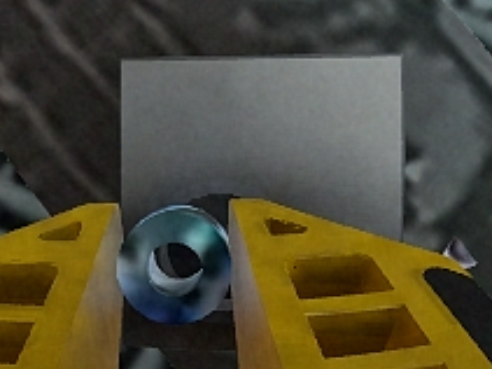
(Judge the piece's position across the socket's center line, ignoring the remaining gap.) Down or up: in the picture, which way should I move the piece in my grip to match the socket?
down
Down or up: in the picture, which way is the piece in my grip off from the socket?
up
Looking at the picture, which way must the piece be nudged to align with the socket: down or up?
Down
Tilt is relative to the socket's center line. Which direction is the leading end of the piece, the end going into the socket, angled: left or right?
left
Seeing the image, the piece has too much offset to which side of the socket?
The left
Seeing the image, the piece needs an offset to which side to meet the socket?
The right
